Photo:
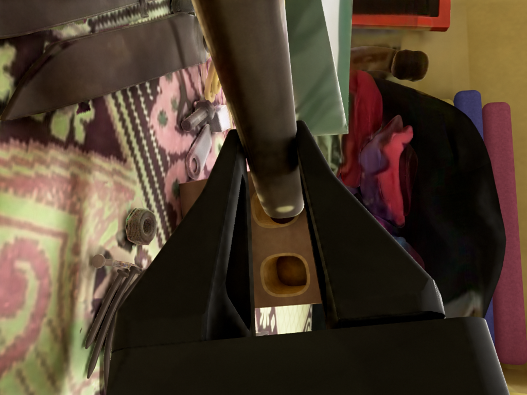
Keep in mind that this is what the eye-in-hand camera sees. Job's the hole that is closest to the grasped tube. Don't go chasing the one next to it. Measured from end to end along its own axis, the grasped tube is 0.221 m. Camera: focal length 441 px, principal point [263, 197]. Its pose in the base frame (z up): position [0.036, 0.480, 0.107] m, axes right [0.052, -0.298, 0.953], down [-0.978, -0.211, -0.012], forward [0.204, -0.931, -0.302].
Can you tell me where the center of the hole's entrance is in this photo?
[275, 206]
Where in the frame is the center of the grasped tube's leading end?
[283, 202]
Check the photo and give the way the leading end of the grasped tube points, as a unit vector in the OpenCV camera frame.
[0.12, 0.35, 0.93]
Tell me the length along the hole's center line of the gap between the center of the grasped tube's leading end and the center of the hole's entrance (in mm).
2.9
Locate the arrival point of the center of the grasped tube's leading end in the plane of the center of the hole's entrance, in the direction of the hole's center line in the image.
[285, 202]
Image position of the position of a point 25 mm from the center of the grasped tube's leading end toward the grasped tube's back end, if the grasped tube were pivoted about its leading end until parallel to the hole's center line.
[267, 201]
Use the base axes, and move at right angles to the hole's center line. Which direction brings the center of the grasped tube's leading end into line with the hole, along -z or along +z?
-z
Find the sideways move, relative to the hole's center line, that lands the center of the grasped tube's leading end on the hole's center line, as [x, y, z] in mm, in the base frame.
[-1.5, -0.3, -4.8]
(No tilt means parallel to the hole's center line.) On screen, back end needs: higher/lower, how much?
Lower, 19°
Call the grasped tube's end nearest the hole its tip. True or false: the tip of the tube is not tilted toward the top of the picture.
True
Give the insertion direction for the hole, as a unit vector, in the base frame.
[0.19, -0.98, 0.00]
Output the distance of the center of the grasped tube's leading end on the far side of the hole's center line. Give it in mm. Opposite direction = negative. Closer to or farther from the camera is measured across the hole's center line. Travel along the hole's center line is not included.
-4.7
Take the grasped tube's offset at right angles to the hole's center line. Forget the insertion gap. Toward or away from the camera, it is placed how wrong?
Too much toward the camera
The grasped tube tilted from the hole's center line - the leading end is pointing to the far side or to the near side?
Far side
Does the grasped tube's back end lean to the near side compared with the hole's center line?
Yes
